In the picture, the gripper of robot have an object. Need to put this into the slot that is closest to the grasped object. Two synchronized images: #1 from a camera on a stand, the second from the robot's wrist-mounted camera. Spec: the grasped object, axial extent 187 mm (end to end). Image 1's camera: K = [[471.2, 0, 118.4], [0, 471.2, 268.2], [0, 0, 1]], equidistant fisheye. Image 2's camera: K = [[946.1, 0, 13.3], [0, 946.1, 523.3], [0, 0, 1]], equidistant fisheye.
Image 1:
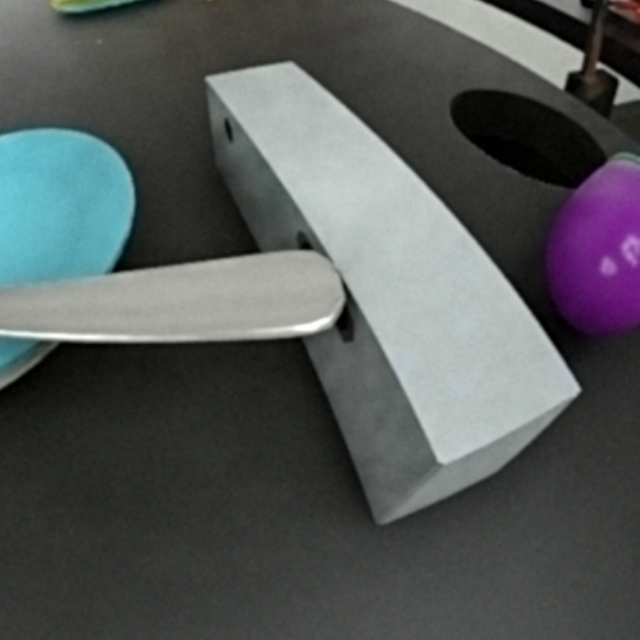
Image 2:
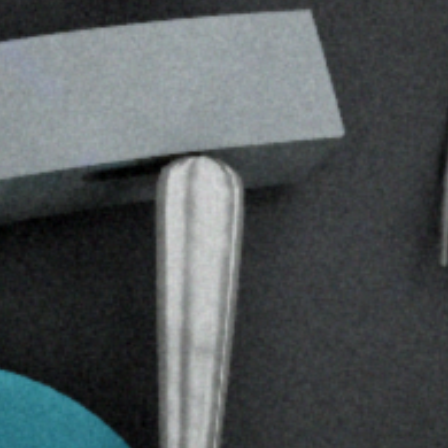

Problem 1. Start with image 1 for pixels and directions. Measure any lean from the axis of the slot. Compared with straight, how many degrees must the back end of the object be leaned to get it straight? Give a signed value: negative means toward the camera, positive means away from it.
-10°
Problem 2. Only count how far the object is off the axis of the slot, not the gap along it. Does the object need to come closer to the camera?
No.
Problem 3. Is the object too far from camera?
No
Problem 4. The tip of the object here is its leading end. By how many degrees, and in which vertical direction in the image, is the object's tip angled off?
9° down
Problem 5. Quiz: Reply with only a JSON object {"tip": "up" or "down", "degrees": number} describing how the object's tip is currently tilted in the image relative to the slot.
{"tip": "down", "degrees": 9}
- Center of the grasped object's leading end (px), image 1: (340, 284)
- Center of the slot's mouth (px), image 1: (323, 284)
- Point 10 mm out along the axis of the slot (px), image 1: (269, 298)
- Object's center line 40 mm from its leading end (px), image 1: (77, 310)
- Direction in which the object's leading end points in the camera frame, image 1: [0.96, -0.11, -0.26]
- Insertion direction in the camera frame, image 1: [0.97, -0.24, -0.06]
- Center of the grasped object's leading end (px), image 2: (201, 157)
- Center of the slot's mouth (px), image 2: (145, 169)
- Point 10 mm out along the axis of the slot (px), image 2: (156, 219)
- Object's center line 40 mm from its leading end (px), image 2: (193, 379)
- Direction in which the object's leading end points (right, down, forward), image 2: [0.05, -0.99, -0.10]
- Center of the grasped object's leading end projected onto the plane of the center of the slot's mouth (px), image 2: (199, 147)
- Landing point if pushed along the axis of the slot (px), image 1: (353, 281)
